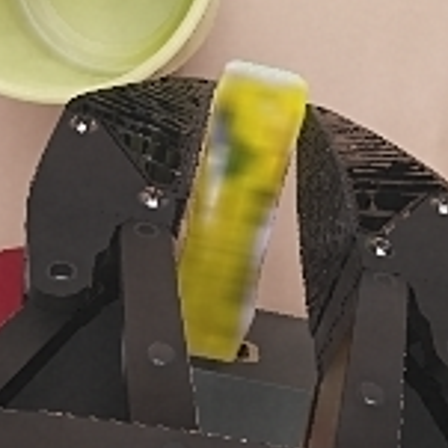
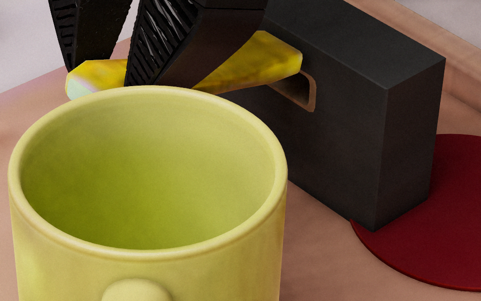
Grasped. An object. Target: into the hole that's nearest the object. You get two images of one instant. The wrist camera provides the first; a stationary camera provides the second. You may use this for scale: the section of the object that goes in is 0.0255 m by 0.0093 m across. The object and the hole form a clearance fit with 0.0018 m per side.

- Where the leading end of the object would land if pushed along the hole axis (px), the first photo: (198, 359)

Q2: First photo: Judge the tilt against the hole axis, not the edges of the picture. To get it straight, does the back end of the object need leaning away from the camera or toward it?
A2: Away from the camera
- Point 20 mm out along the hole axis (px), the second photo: (241, 96)

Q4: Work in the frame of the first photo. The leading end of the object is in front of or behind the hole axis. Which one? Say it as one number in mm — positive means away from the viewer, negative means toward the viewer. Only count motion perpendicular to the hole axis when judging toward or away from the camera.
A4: -14
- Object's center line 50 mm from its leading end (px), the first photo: (232, 214)

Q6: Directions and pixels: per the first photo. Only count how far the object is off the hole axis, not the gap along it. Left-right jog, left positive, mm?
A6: -2 mm

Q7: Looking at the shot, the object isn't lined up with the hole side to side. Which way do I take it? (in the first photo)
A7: Right
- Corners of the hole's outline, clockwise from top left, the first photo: (167, 327), (248, 344), (249, 359), (163, 342)
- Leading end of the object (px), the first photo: (200, 349)
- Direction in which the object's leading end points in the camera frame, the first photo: [-0.22, 0.85, 0.47]
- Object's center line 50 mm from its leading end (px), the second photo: (180, 70)
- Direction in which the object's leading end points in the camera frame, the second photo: [0.70, -0.18, 0.69]
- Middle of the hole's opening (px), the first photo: (207, 343)
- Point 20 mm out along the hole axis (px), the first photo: (220, 289)
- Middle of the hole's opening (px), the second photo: (281, 76)
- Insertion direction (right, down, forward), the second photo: [0.74, -0.39, 0.54]
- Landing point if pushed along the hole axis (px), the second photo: (288, 47)
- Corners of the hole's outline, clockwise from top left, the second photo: (255, 45), (310, 79), (308, 108), (254, 73)
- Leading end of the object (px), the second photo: (281, 51)
